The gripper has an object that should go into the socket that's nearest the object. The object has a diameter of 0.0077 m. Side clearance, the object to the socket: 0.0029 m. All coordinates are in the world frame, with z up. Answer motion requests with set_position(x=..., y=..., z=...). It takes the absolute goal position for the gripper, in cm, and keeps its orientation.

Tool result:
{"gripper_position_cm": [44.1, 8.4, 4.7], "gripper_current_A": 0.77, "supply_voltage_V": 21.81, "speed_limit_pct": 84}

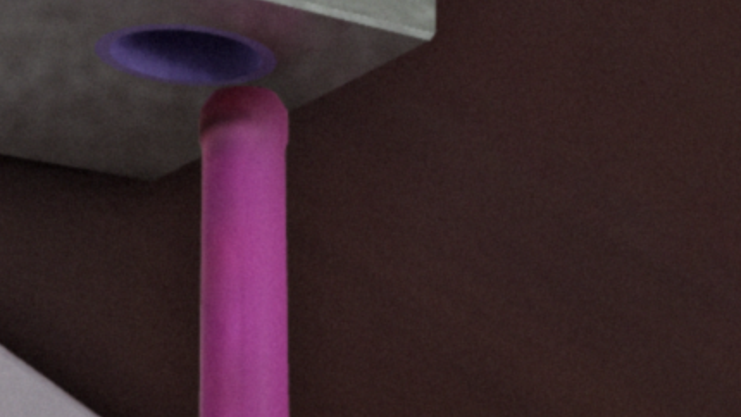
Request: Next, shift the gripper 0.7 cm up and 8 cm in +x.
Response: set_position(x=52.1, y=8.4, z=5.4)
